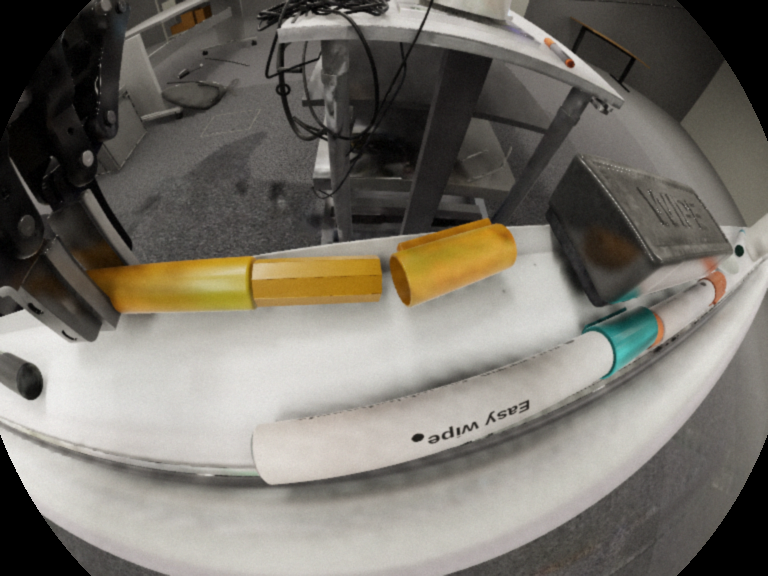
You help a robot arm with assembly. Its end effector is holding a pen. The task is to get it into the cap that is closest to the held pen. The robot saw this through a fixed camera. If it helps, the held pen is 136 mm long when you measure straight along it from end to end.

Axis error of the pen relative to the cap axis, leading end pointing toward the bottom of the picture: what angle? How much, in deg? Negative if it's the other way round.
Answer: 16

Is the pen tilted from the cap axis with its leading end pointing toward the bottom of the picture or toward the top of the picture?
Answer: Down

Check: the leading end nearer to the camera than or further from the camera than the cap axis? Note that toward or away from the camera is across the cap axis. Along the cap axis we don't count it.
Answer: Further

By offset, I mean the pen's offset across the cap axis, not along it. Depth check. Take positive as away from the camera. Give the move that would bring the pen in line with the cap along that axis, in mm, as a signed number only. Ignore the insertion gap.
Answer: -4
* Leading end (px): (377, 278)
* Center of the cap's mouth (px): (399, 281)
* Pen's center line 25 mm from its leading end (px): (292, 281)
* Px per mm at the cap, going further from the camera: 0.9
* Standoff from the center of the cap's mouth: 5 mm
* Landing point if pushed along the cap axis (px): (393, 273)
